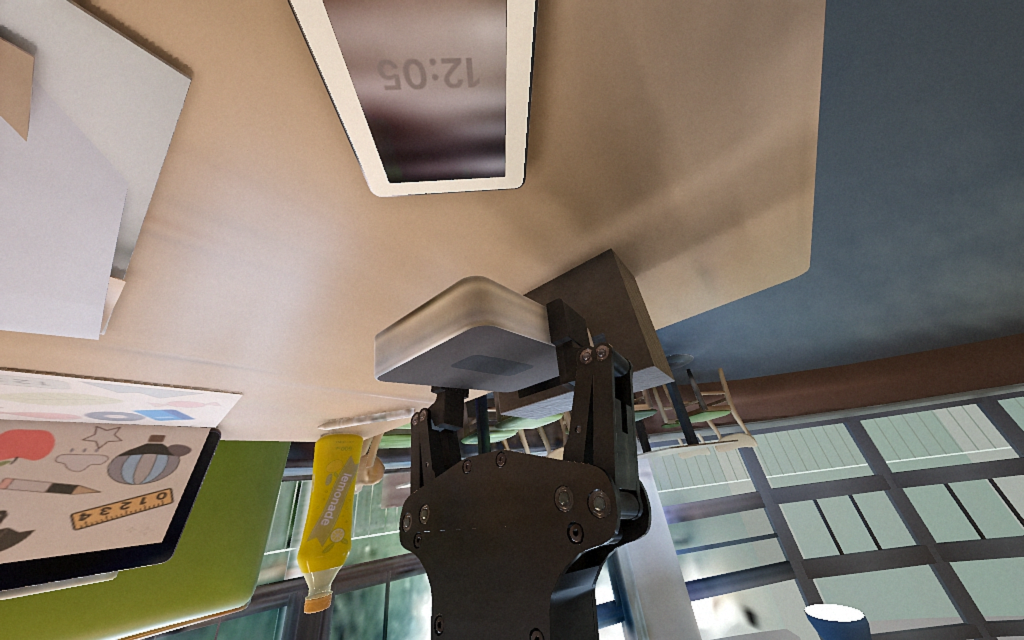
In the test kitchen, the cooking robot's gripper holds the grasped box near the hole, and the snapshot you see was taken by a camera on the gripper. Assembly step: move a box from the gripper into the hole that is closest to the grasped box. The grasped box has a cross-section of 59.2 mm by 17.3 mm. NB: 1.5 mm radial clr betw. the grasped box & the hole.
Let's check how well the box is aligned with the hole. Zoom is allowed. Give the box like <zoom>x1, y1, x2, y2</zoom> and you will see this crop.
<zoom>390, 170, 710, 490</zoom>
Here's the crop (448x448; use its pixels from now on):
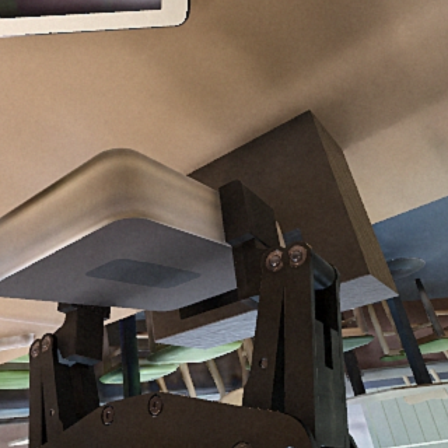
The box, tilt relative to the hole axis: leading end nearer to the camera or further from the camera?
further
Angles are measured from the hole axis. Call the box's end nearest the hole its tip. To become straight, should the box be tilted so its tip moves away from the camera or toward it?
It should be tilted so its tip moves toward the camera.
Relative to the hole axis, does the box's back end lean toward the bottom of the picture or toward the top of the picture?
down
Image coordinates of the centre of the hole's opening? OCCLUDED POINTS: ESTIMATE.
(236, 276)
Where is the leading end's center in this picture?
(222, 270)
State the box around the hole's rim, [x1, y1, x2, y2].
[174, 227, 313, 320]
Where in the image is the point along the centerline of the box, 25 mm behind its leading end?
(186, 262)
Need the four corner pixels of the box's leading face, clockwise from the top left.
(165, 271), (277, 225), (291, 269), (173, 311)
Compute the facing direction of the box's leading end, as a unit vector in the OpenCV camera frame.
[0.60, 0.23, 0.76]
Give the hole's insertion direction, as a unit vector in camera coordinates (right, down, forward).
[0.61, 0.31, 0.72]
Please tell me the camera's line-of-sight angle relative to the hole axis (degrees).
32
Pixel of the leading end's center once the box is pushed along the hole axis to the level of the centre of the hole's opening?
(236, 276)
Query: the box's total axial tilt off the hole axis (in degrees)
5
